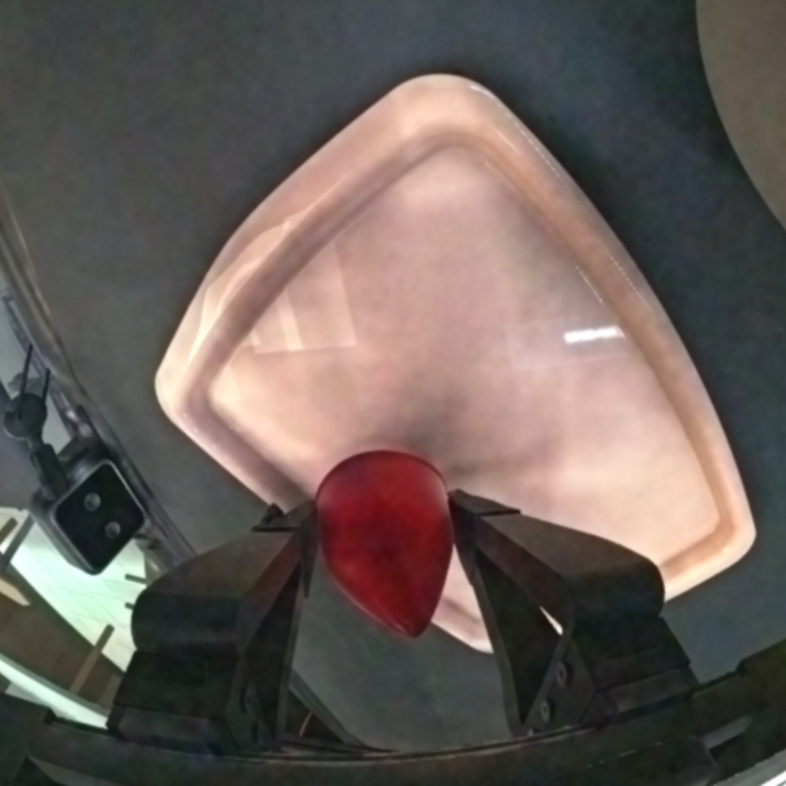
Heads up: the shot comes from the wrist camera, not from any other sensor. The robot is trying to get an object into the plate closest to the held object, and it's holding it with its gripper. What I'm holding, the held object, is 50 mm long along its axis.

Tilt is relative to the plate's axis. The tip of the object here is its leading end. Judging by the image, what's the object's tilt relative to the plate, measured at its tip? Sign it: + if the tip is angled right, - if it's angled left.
-14°

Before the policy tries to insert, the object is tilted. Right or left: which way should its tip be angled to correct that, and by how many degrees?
Right, 14 degrees

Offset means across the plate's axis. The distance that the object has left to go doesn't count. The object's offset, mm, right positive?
-35 mm

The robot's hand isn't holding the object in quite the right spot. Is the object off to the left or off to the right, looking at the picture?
It's off to the left.

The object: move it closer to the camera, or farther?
Farther
